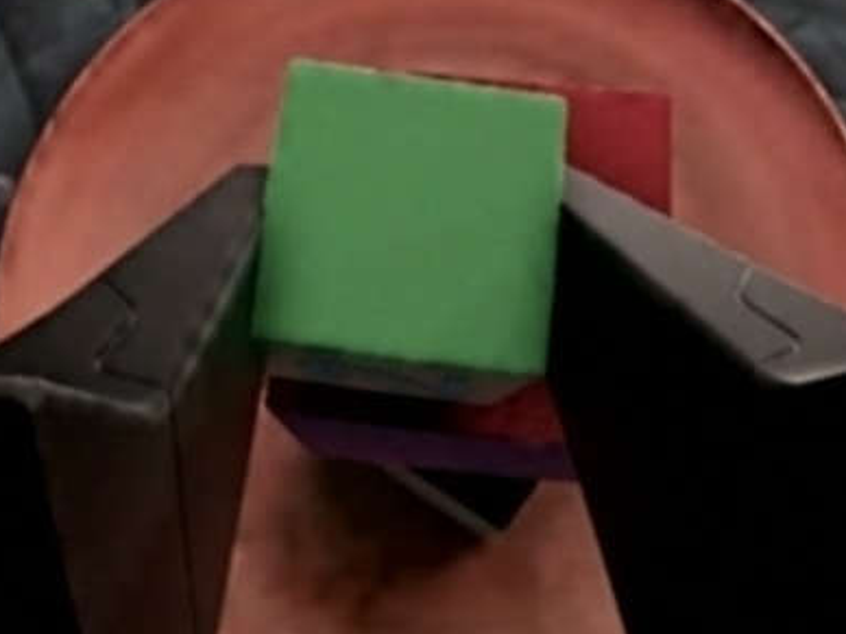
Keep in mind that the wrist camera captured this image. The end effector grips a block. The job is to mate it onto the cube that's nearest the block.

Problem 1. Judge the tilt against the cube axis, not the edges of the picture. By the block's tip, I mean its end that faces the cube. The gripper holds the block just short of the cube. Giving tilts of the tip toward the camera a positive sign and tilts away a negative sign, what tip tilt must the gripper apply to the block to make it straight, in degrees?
+3.5°
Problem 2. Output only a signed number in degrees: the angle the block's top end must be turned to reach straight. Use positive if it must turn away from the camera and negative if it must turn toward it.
3.5
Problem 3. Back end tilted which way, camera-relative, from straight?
Toward the camera.
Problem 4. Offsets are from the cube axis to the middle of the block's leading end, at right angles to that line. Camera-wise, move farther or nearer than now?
Farther
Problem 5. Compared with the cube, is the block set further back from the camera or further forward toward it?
Further forward
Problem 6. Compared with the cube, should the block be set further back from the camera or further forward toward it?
Further back
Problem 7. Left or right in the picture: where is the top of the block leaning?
Right
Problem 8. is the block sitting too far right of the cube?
no
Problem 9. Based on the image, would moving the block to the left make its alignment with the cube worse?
Yes
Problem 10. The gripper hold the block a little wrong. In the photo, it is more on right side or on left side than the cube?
Left side
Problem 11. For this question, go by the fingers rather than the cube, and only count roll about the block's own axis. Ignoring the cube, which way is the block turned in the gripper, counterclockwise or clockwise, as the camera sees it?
It's turned clockwise in the gripper.
